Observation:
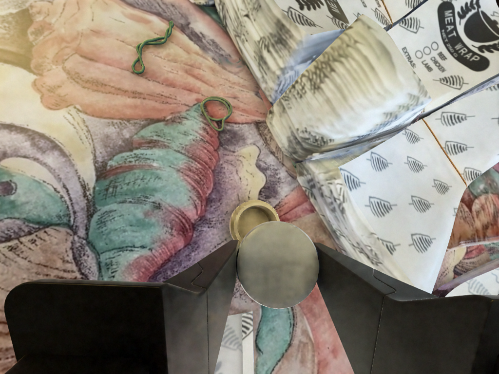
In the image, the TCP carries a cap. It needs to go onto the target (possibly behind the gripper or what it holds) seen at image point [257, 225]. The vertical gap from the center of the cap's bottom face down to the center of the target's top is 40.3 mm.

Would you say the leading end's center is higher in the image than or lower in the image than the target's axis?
Lower

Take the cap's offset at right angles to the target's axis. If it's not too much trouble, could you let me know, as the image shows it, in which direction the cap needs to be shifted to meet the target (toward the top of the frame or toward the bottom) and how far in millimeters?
Toward the top of the frame, 15.7 mm

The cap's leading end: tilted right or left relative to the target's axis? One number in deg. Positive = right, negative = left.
11.2

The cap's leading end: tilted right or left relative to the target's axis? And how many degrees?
Right, 11.2°
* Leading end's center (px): (275, 260)
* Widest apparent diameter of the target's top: 48 px
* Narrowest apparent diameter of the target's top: 45 px
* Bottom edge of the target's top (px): (258, 250)
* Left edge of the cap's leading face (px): (236, 260)
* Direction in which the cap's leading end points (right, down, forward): [0.02, 0.17, 0.99]
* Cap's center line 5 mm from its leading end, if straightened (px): (278, 262)
